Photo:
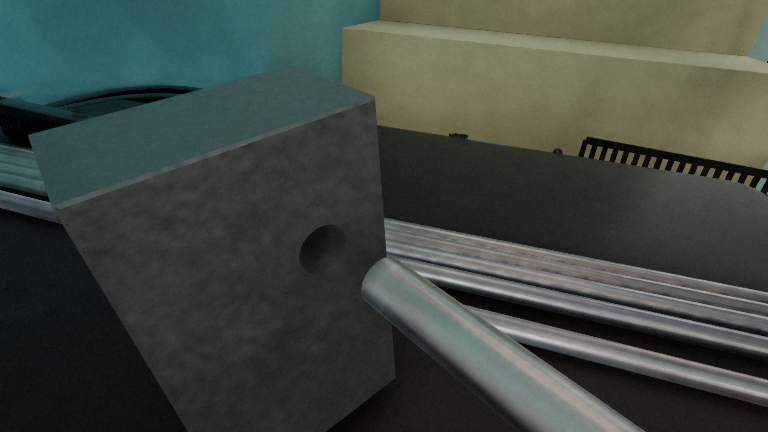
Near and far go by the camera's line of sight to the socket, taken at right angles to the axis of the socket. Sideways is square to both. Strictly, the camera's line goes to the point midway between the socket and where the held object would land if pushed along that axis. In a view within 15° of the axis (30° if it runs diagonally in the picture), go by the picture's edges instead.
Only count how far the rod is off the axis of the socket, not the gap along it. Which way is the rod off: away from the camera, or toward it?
away
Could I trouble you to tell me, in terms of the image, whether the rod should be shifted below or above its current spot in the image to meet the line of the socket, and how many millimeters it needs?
Below, 3.1 mm
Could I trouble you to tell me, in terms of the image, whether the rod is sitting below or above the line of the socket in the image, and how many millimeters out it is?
Above, 3.1 mm
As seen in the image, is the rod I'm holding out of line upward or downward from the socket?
upward
